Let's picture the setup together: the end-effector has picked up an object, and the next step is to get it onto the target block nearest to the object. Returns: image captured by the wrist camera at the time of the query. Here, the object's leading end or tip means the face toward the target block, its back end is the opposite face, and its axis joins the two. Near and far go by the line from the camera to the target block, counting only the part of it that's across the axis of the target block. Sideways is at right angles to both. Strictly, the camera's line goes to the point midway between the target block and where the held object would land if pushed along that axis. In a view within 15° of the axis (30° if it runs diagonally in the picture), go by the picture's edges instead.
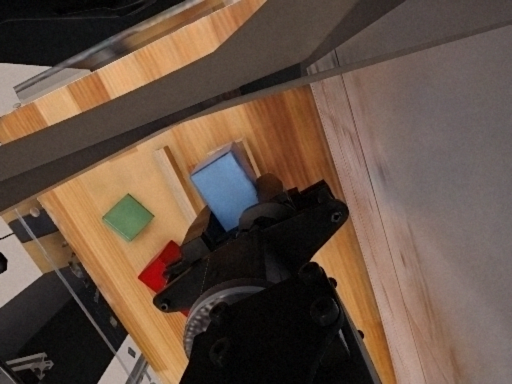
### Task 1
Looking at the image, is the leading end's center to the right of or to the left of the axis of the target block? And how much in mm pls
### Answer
1.2 mm right

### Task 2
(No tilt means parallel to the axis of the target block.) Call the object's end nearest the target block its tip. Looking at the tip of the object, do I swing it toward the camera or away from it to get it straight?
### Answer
Toward

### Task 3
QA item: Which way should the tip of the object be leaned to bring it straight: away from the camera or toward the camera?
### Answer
The tip should be leaned 5° toward the camera.

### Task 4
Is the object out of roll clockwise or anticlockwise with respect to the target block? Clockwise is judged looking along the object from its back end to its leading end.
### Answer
anticlockwise

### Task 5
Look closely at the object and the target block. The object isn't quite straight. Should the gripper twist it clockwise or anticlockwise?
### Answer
clockwise

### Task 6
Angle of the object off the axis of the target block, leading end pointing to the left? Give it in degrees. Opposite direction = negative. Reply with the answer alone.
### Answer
3

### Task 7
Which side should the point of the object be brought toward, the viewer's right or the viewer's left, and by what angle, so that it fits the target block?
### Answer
The viewer's right, 3°

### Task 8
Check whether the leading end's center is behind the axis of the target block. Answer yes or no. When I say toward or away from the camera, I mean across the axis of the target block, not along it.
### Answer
no

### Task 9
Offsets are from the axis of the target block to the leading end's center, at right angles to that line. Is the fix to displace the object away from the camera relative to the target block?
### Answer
Yes

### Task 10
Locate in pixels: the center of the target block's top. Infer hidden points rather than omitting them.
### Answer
(240, 184)

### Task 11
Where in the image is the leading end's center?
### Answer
(239, 189)

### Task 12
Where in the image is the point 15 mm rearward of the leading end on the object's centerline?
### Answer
(237, 196)

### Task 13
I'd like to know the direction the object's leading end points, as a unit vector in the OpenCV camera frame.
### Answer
[0.01, -0.30, 0.95]

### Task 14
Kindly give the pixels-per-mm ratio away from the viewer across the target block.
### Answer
1.3

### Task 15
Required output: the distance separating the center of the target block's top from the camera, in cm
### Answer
21.2 cm

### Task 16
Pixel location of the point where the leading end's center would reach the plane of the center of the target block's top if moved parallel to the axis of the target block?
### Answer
(243, 180)

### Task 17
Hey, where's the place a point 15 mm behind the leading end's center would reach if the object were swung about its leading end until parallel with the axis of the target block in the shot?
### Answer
(236, 197)
